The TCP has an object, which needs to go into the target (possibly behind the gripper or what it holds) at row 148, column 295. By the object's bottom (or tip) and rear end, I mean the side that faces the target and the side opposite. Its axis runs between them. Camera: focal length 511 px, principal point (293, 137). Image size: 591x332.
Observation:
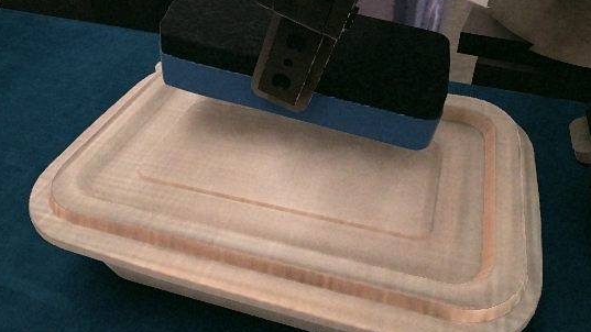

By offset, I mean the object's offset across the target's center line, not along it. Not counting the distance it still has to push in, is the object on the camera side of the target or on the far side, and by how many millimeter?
On the far side, 28 mm.
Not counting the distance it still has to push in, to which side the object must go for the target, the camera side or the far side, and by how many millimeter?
To the camera side, 28 mm.
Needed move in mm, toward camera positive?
28 mm
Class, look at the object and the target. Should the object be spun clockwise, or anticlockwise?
clockwise
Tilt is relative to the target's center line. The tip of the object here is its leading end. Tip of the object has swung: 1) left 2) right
1
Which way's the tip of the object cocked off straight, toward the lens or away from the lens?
Away
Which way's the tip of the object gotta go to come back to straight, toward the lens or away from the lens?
Toward
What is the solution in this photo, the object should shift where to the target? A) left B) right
A
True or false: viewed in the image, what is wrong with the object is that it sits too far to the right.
True
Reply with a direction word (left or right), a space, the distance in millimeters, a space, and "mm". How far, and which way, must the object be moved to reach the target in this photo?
left 2 mm
